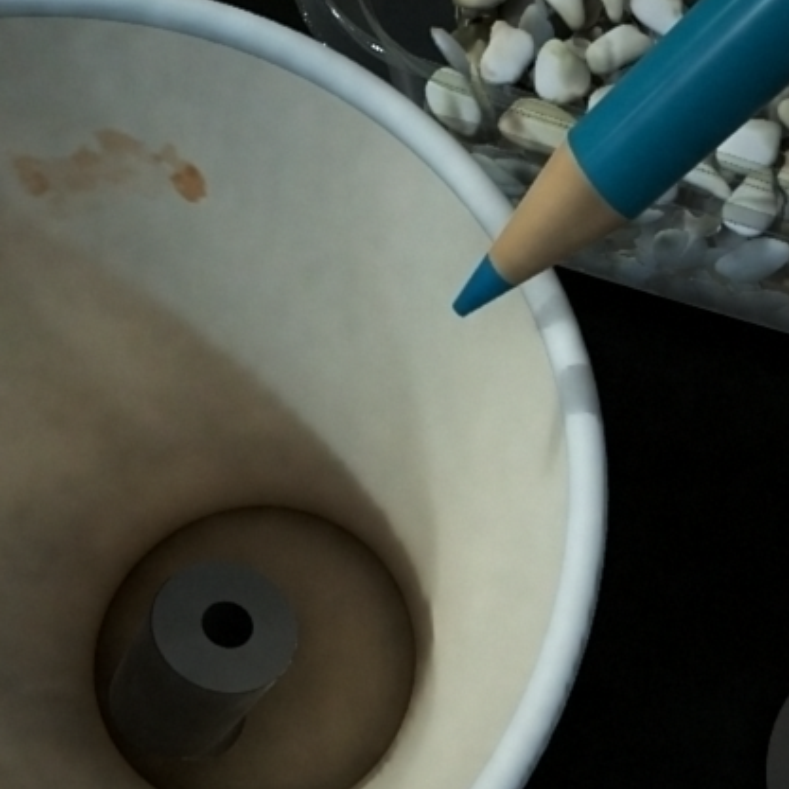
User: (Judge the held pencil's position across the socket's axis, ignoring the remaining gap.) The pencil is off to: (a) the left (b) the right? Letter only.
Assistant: a
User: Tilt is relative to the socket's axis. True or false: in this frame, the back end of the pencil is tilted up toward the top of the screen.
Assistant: True
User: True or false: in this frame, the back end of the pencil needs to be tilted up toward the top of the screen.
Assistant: False
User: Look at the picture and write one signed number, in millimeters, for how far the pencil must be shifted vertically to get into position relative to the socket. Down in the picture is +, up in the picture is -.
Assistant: -9.0 mm
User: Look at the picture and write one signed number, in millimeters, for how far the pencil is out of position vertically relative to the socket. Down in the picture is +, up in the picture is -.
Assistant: +9.0 mm
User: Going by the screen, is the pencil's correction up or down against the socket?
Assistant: The correction is up on the screen.
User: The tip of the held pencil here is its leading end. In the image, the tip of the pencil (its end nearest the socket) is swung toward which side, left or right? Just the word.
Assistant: left
